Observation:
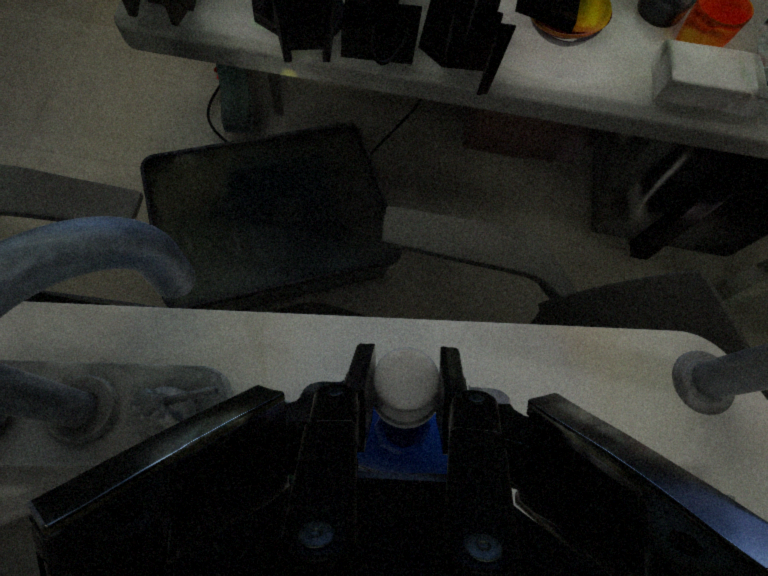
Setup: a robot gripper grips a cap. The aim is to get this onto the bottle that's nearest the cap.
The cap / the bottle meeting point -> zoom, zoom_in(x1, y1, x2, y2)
zoom_in(320, 320, 520, 520)
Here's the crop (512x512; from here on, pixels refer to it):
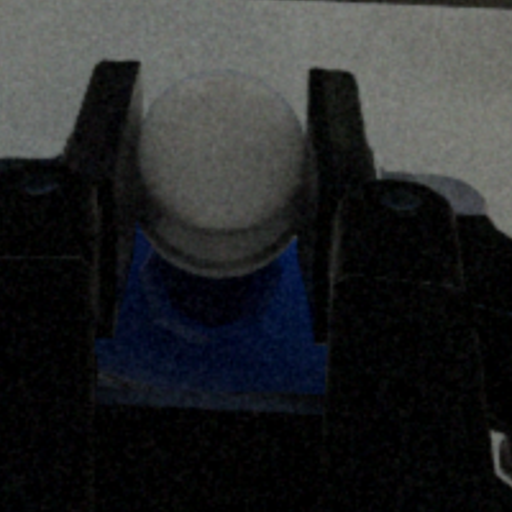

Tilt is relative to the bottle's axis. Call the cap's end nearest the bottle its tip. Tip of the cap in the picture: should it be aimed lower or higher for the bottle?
higher

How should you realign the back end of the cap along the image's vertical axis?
Tilt it down

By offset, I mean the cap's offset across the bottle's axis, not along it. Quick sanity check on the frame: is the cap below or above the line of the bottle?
Above

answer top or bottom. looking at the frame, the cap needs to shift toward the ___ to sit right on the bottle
bottom

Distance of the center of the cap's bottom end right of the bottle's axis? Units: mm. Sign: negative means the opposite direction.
-1.0

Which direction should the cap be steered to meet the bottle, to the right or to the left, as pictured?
It should be steered to the right.

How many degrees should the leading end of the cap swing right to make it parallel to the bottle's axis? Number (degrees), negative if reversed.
-7

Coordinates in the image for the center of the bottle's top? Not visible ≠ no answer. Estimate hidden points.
[215, 268]

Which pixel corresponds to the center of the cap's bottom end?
[219, 186]

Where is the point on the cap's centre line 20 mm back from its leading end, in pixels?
[220, 154]

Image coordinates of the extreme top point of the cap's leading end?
[217, 100]

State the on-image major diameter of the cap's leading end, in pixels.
179 px

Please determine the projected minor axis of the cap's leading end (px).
176 px

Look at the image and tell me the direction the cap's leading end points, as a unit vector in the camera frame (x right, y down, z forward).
[0.03, 0.40, 0.91]

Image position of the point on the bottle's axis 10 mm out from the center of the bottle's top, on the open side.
[225, 261]

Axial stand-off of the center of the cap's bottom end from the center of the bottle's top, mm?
Can't tell exactly from nearly end-on: roughly 0 to 18 mm. A look from the side would help.

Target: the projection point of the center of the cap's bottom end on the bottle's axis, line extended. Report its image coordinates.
[227, 260]

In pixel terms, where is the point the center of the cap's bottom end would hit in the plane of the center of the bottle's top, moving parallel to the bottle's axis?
[208, 198]

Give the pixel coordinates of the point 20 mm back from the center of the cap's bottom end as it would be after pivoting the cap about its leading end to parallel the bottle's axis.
[241, 163]
